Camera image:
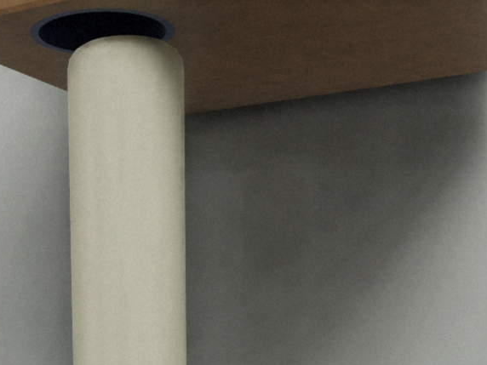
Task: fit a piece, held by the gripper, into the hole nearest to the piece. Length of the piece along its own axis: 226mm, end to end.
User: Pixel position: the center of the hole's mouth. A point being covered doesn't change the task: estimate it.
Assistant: (102, 33)
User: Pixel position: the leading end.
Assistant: (125, 47)
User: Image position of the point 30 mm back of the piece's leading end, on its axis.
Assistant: (128, 293)
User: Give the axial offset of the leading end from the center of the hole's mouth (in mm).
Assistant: 2.7 mm
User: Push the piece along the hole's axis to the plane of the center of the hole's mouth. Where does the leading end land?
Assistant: (124, 24)
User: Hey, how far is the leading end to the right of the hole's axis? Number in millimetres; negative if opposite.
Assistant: 2.8
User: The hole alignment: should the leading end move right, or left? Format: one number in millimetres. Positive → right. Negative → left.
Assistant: -2.8
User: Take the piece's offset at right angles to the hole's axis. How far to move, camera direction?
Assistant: 3.5 mm away from the camera.
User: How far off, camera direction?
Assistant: 3.5 mm too close to the camera.
